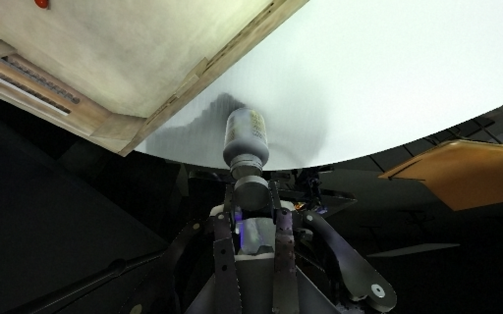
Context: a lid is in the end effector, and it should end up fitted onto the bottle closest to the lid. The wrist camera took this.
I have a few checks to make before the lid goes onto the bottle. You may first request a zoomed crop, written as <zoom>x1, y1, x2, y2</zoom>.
<zoom>210, 130, 310, 230</zoom>
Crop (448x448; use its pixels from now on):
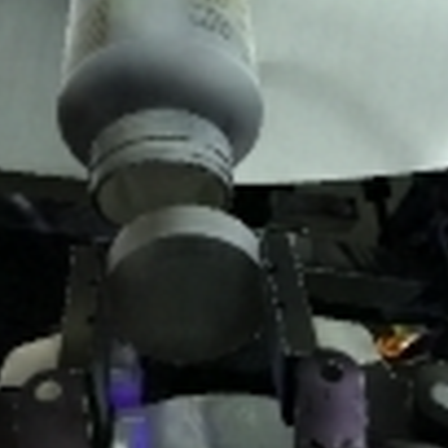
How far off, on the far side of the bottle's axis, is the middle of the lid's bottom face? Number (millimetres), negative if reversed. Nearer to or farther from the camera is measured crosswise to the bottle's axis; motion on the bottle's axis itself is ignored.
13
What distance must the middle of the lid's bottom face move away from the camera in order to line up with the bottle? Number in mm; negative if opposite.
-13
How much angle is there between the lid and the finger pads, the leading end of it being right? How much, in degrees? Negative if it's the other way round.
0.3
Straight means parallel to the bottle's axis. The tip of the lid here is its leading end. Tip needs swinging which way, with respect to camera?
Toward the camera.
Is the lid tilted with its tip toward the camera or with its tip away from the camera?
It's tilted 22.2° with its tip away from the camera.
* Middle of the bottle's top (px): (161, 201)
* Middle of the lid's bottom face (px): (185, 271)
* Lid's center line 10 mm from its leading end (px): (186, 299)
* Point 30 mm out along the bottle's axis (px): (162, 315)
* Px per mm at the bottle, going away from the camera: 2.3
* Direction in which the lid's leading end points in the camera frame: [-0.03, -0.45, 0.89]
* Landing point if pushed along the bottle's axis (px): (183, 228)
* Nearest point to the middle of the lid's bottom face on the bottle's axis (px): (162, 246)
